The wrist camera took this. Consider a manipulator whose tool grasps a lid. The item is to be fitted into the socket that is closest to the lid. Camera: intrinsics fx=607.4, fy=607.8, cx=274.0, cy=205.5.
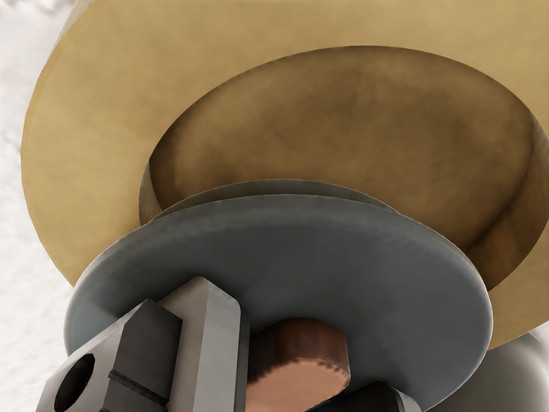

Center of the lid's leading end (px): x=276, y=290
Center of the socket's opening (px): x=343, y=227
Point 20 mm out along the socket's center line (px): x=356, y=331
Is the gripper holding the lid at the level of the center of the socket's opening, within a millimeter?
No
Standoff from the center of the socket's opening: 8.5 mm
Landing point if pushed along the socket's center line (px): x=276, y=250
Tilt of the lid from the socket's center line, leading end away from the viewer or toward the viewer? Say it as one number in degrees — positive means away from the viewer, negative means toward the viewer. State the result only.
-1
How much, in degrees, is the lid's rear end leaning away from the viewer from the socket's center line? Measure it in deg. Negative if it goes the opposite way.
1
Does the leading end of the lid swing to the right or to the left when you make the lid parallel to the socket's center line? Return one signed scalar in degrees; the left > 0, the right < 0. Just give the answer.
-1
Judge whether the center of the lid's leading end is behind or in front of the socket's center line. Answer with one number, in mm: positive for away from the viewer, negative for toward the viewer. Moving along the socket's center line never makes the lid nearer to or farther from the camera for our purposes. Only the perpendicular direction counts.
4.6
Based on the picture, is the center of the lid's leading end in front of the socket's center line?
No
